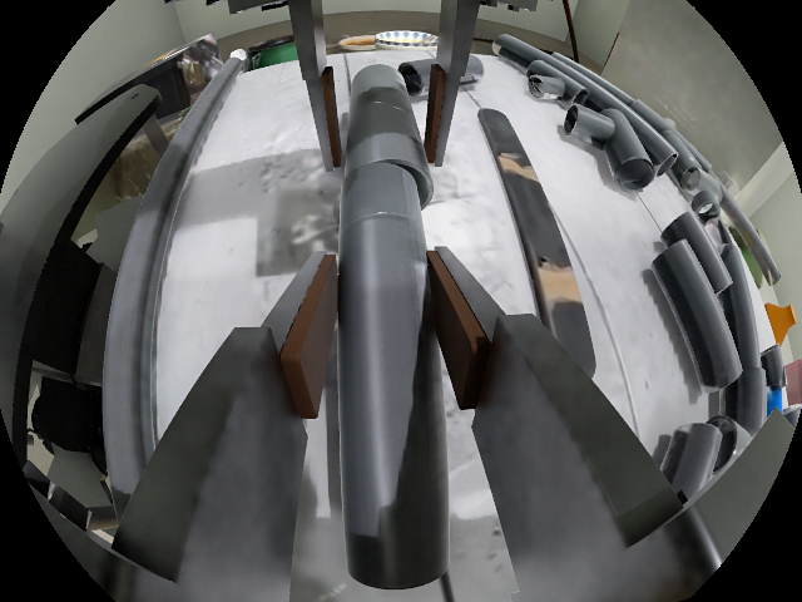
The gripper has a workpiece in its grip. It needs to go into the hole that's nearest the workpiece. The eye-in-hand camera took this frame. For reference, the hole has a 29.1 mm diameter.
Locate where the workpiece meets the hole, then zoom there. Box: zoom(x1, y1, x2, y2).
zoom(100, 80, 600, 580)
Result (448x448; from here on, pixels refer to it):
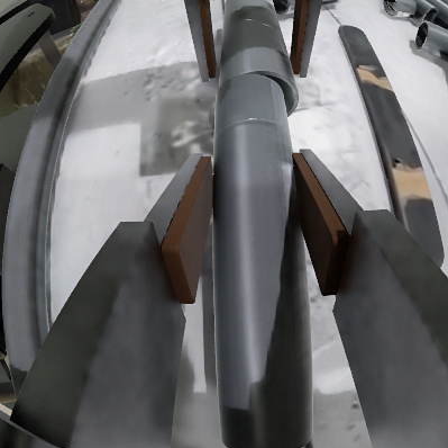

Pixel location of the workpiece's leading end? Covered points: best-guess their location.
(249, 99)

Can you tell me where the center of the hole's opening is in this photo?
(258, 101)

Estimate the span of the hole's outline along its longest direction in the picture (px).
71

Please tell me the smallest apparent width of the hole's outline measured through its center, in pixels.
50

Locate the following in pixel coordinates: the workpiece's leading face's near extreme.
(246, 73)

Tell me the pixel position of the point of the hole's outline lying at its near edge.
(256, 74)

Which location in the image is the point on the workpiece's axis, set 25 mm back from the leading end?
(251, 151)

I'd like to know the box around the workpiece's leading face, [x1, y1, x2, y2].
[215, 73, 283, 120]

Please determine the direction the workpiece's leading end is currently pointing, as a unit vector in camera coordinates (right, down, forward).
[-0.06, -0.92, 0.38]

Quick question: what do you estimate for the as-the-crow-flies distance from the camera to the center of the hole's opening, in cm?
10.7 cm

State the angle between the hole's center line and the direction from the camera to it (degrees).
45

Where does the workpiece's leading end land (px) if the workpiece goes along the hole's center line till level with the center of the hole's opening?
(249, 96)

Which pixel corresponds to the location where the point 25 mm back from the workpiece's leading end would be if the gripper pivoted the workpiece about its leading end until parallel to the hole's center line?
(253, 150)

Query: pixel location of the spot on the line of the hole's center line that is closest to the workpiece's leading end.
(259, 103)

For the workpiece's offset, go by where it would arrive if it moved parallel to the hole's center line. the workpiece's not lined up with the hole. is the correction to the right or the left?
to the right

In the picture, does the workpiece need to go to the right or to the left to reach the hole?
It needs to go to the right.

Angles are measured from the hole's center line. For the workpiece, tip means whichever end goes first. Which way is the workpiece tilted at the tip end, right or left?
Right

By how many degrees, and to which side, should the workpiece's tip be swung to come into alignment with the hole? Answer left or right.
2 degrees, left

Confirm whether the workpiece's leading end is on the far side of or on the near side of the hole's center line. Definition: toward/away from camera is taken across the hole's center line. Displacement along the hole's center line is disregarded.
Near side

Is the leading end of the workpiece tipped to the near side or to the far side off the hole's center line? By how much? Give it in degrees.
1° to the near side
